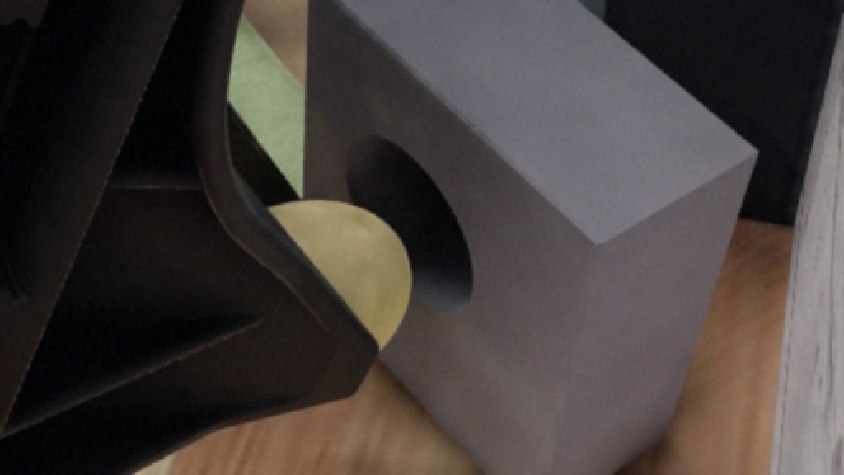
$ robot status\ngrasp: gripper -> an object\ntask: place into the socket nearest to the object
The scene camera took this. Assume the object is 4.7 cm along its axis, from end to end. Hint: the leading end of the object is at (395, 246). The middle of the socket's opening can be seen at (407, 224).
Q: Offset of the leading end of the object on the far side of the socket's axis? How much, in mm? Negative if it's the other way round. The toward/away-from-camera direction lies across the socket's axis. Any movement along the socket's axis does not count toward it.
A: +3.2

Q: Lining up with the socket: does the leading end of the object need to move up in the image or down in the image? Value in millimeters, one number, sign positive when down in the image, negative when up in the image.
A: -2.4

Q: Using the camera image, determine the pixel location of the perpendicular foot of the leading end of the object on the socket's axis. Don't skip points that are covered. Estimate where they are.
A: (395, 230)

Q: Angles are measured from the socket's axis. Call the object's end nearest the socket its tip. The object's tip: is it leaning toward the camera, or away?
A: away

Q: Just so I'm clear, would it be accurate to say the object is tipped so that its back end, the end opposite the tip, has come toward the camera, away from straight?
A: Yes

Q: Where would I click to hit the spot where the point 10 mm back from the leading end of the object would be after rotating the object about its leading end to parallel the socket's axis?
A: (349, 271)

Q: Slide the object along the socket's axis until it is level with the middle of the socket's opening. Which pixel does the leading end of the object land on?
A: (406, 240)

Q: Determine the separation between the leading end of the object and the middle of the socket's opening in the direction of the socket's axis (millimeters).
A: 2.5 mm

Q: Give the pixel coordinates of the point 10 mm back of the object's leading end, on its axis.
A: (349, 269)

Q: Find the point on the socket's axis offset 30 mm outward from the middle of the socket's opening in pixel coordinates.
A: (264, 301)

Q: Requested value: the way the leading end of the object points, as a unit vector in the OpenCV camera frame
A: [0.77, -0.40, 0.49]

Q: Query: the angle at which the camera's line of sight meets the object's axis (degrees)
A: 61°
